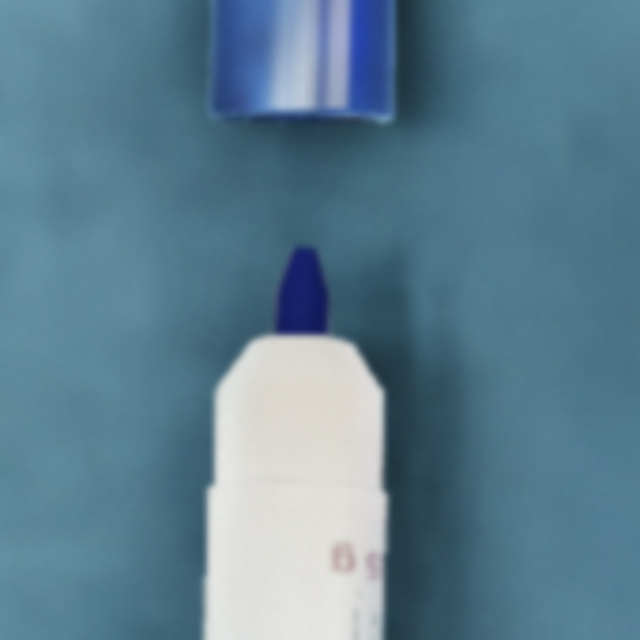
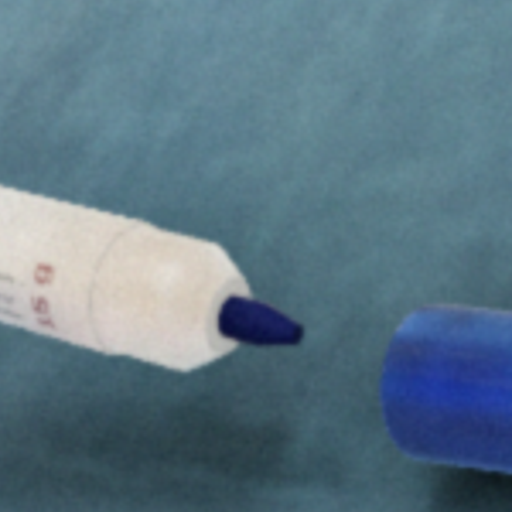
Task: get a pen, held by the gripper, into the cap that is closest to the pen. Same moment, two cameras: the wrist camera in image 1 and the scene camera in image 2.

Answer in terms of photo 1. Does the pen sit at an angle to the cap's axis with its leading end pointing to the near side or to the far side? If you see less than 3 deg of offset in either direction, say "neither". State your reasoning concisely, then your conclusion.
If it were straight, the pen would be seen about 92° from end-on
It's seen about 76° from end-on
Its rear end leans 92 - 76 = 16° to the near side, so its leading end points to the far side
Final answer: Far side
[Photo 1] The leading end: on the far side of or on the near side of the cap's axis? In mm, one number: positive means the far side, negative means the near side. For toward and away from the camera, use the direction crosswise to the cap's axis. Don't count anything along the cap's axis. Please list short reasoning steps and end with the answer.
Photo 1: leading end at (304, 249), cap at (300, 118)
Photo 2: leading end at (298, 334), cap at (428, 382)
Let g be the gap along the axis, d the offset away from photo 1's camera, and s the offset to the right in photo 1
s ≈ 0.5 mm
In photo 1 it looks 11.0 mm out along the axis: 1.0 g + 0.04 d = 11.0
In photo 2 it looks 13.1 mm out along the axis: 0.8 g - 0.53 d + 0.28 s = 13.1
Solving: g = 11.3 mm, d = -7.4 mm
Final answer: -7.4
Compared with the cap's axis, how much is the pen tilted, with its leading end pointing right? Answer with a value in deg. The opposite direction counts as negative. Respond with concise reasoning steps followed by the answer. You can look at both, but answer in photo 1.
Leading end at (304, 249)
20 mm back along its center line: (297, 488)
If it were straight, that would be at (299, 486)
The difference has a component of 2.3 px left
At about 12.42 px/mm, that's 2.3 / 12.42 = 0.2 mm
Its rear end leans asin(0.2 / 20) = 1° that way, so its leading end points right
Final answer: 1
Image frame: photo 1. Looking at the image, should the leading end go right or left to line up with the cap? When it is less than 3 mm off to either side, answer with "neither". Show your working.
Leading end at (304, 249), cap at (300, 118)
Gap along the axis ≈ 11.3 mm
Pushed straight in, it lands at (307, 114)
Its miss has a component of 6.2 px right
Scale that way ≈ 12.52 px/mm
Offset = 6.2 / 12.52 = 0.5 mm
Final answer: neither
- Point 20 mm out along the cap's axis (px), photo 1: (296, 345)
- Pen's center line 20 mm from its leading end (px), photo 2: (132, 289)
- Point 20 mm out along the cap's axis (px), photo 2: (276, 363)
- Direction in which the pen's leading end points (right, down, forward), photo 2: [0.87, 0.25, -0.42]
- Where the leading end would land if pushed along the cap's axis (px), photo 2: (388, 344)
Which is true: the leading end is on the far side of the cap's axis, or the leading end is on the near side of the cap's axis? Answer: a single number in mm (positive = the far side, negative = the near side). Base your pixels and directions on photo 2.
-6.7
